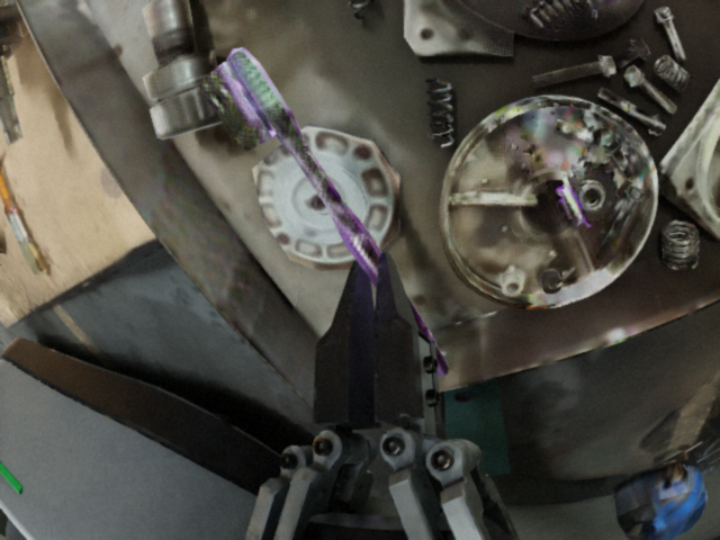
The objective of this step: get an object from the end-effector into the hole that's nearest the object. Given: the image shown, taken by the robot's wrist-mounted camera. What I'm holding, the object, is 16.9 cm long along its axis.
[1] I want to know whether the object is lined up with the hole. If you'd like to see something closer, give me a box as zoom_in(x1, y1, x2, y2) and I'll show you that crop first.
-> zoom_in(380, 330, 500, 450)
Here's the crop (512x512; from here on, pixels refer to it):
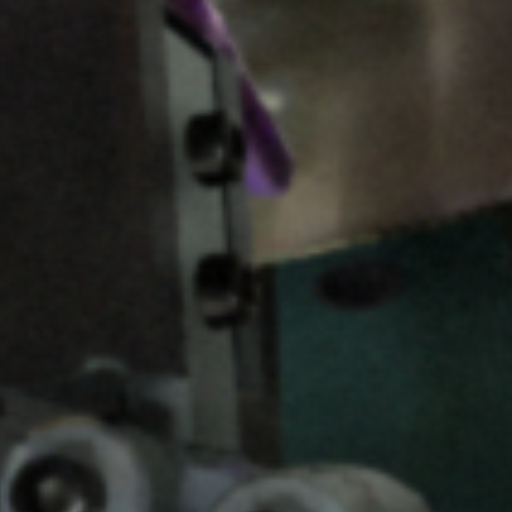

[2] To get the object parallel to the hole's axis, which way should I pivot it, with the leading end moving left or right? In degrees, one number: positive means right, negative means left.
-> -7

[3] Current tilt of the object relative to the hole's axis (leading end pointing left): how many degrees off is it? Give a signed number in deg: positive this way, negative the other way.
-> -7
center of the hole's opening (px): (359, 284)
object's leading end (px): (273, 190)
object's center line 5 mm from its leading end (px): (261, 171)
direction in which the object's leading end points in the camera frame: [0.47, 0.68, 0.56]
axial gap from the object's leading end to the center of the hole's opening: 23.4 mm
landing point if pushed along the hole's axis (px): (311, 294)
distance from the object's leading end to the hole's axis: 6.5 mm
